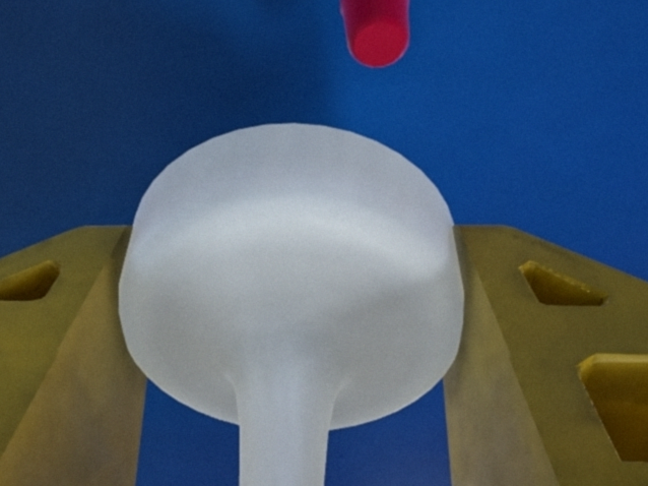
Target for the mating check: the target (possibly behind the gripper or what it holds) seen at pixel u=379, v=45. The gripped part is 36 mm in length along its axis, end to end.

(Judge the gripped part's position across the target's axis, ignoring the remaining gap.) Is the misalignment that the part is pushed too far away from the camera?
Yes
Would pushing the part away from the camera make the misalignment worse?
Yes
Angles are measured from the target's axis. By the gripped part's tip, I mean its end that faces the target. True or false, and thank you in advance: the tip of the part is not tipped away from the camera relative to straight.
False
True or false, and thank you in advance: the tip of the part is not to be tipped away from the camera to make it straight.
True
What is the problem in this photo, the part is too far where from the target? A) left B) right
A
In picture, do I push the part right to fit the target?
Yes
